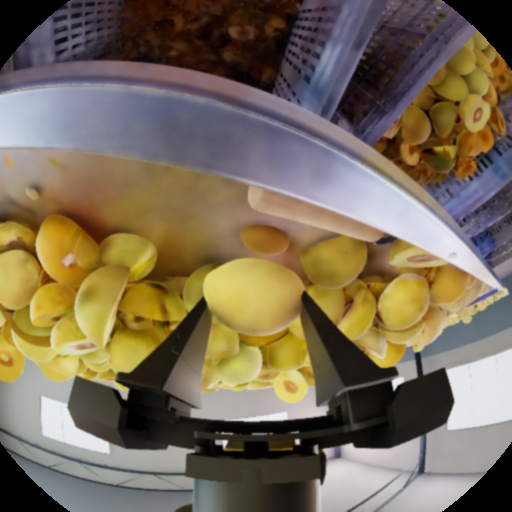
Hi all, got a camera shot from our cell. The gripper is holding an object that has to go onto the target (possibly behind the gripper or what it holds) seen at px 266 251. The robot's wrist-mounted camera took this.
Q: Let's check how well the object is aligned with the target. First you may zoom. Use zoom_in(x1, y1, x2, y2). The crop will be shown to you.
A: zoom_in(200, 200, 340, 340)
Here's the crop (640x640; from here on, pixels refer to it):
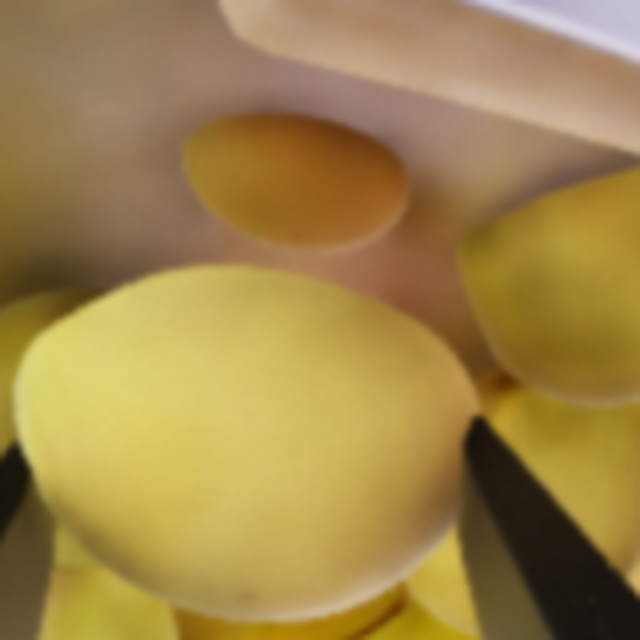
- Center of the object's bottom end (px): (252, 422)
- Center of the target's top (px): (302, 237)
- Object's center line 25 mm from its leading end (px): (258, 571)
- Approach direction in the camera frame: [-0.05, -0.87, 0.49]
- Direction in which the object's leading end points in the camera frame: [-0.03, -0.69, 0.73]
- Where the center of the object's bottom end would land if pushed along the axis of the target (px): (244, 241)
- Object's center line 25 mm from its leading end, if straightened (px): (261, 589)
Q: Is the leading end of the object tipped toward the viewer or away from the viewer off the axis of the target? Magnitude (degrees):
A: Away, 17.6°
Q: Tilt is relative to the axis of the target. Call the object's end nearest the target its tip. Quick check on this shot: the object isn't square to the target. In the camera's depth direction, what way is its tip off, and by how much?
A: Away from the camera, 17.6°
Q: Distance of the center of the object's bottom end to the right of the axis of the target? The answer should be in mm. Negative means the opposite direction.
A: -9
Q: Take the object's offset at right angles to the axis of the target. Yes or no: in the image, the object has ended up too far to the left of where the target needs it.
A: Yes
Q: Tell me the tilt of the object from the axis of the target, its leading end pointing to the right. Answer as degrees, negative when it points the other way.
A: -0.1
